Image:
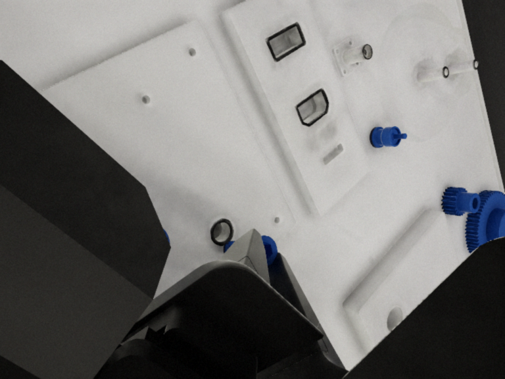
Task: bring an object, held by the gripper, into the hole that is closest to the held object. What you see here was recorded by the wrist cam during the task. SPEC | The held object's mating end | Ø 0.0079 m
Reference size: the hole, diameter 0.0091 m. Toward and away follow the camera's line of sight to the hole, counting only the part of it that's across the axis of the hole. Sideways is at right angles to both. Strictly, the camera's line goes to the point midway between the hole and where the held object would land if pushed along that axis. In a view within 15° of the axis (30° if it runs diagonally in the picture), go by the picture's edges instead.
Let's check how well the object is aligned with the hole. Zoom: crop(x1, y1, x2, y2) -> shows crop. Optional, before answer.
crop(170, 180, 270, 280)
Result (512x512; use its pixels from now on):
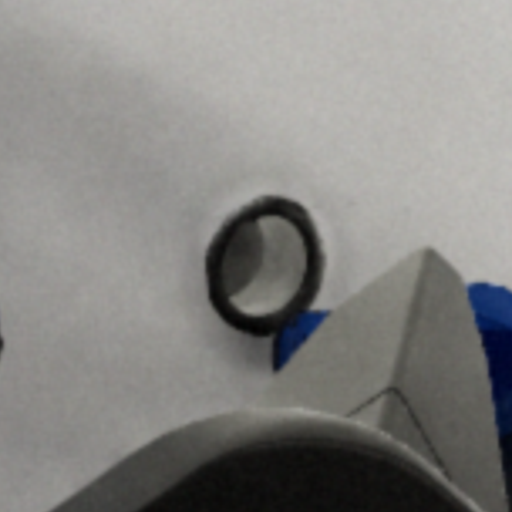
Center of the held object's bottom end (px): (308, 354)
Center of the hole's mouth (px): (266, 266)
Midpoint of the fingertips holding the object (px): (441, 346)
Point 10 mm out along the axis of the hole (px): (323, 285)
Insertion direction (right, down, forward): [-0.56, -0.07, 0.83]
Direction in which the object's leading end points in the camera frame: [-0.55, 0.11, 0.83]
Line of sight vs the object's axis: 30.2 degrees
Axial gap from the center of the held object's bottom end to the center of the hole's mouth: 4.6 mm
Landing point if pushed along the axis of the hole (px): (283, 344)
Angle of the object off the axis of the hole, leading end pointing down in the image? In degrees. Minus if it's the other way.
9.8
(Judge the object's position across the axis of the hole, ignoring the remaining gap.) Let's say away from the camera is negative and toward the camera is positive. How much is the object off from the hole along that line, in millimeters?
-4.7 mm
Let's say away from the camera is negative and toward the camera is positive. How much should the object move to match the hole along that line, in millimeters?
+4.7 mm
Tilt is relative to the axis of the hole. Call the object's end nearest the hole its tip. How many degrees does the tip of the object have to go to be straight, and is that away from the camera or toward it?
4.4°, toward the camera
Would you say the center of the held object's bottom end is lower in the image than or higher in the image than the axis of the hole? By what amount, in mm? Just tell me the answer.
Lower, 6.1 mm
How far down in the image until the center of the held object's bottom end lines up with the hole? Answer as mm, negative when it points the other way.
-6.1
